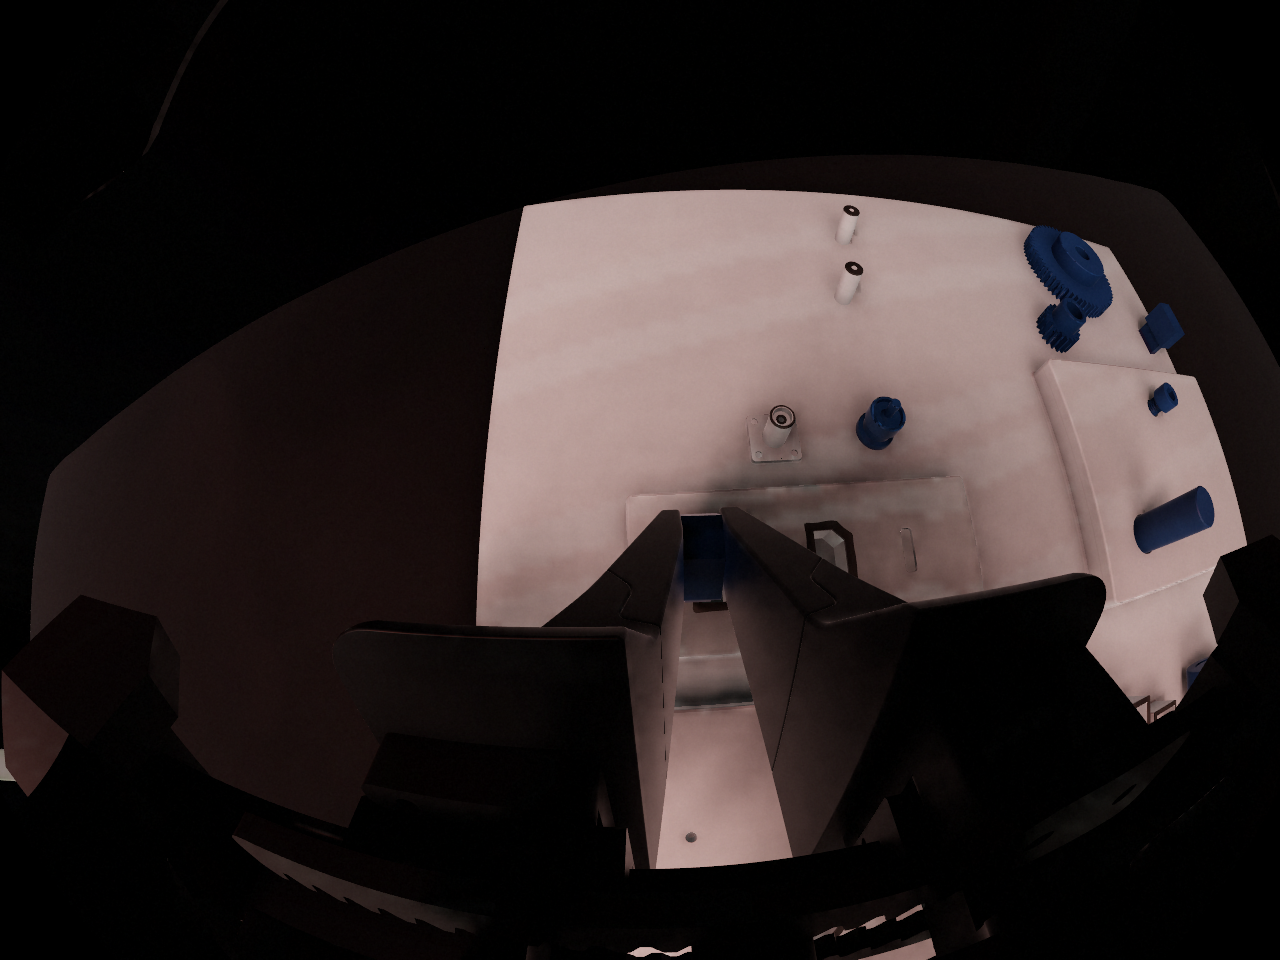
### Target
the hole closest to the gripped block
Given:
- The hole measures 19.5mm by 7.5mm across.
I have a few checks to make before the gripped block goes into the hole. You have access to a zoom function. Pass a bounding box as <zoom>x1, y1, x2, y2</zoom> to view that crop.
<zoom>610, 500, 770, 660</zoom>
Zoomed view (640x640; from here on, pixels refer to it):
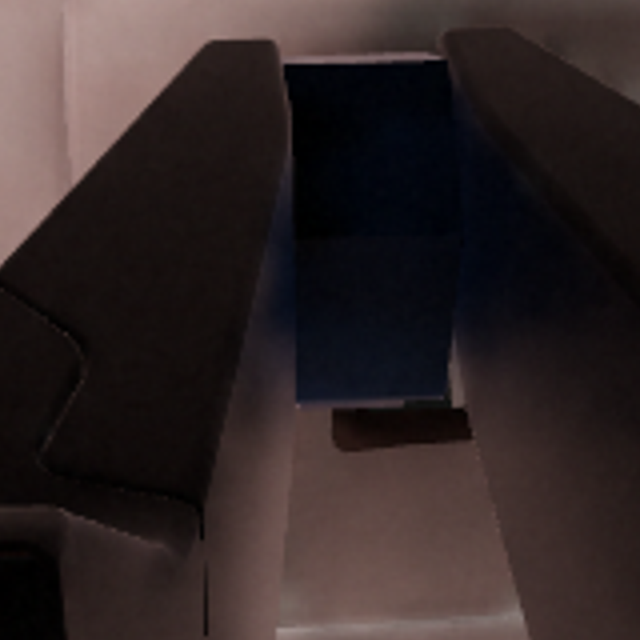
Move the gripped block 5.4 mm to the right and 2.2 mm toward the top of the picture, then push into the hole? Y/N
No. Swing the gripped block's rear end 4.1° toward the bottom of the picture, pivoting on its bottom. Then make that move, and guide it straight in.
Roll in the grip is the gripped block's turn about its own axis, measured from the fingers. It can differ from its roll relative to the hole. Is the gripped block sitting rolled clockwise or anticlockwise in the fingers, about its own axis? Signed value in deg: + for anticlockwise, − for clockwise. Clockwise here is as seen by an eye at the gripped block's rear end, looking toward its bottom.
-1.1
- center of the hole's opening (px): (408, 279)
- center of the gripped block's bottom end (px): (345, 270)
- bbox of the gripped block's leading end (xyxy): [289, 135, 402, 410]
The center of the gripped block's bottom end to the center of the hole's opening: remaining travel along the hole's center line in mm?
Can't tell exactly from nearly end-on: probably 12 to 27 mm. A side view would help.
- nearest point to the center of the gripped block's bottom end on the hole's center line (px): (427, 234)
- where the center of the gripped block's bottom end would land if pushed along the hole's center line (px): (335, 311)
